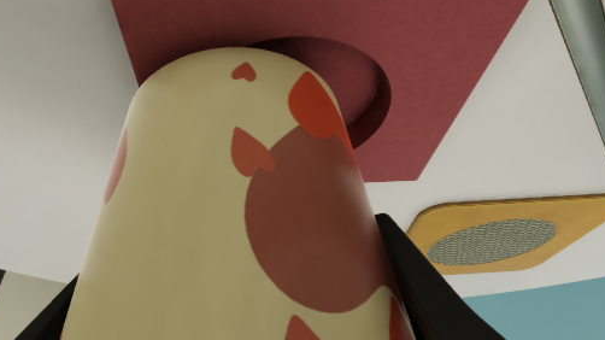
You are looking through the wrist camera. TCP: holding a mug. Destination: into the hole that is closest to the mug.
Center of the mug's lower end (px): x=235, y=125
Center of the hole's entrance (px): x=288, y=116
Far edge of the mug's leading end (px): x=243, y=180
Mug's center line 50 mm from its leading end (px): x=237, y=257
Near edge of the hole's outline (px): x=288, y=36
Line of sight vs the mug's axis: 49°
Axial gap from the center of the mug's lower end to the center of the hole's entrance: 4 mm
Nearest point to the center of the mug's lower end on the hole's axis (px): x=289, y=123
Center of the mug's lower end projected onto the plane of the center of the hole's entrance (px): x=235, y=117

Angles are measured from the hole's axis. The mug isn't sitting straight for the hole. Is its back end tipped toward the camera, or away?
Toward

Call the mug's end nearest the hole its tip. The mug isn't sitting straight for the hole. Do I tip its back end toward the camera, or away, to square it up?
Away

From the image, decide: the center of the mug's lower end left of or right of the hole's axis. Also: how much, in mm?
Left, 21 mm

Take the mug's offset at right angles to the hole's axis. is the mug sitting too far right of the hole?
no

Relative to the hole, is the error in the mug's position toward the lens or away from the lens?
Toward the lens
